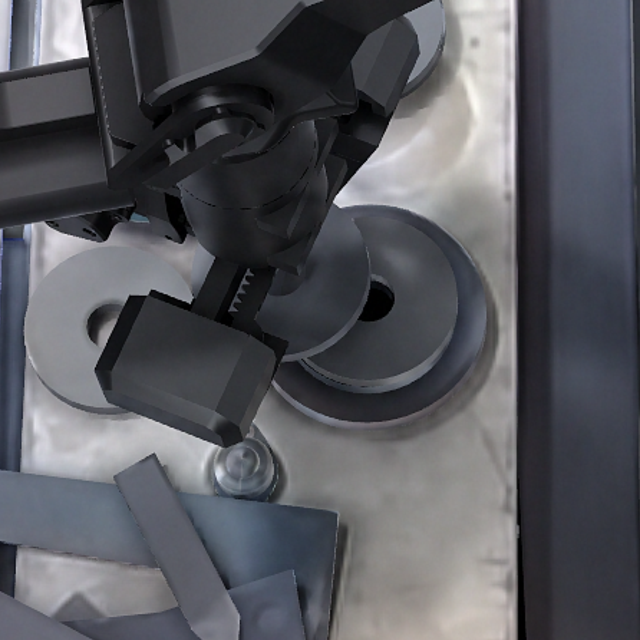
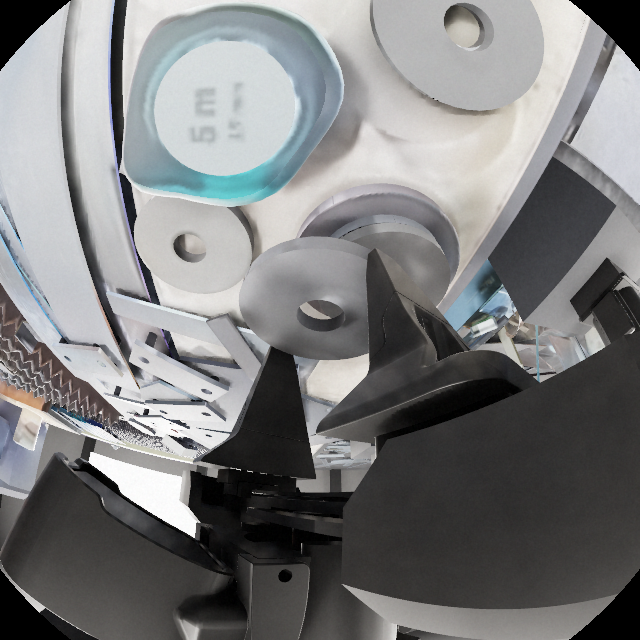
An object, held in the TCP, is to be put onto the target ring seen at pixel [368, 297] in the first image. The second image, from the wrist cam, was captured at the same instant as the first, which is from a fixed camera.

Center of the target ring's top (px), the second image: (385, 289)
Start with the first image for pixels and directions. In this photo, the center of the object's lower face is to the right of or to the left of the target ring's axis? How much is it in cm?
Left, 3.4 cm
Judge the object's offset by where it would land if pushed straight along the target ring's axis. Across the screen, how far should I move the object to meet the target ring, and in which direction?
34 mm to the right
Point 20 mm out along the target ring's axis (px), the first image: (366, 279)
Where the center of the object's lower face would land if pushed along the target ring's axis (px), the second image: (321, 277)
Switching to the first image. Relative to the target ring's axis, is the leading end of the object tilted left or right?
Right
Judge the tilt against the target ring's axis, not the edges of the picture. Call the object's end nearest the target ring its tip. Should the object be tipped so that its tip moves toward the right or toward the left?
Its tip should move toward the left.
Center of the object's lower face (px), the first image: (282, 278)
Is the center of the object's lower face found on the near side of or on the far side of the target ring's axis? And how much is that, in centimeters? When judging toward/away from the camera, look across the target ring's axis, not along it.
Far side, 0.7 cm
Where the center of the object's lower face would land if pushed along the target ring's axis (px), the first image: (285, 295)
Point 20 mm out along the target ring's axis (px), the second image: (391, 318)
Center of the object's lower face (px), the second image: (322, 304)
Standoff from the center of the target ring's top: 1.8 cm
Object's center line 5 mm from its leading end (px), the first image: (280, 274)
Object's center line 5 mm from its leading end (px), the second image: (321, 312)
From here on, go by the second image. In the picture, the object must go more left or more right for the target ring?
More right
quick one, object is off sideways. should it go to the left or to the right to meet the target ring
to the right
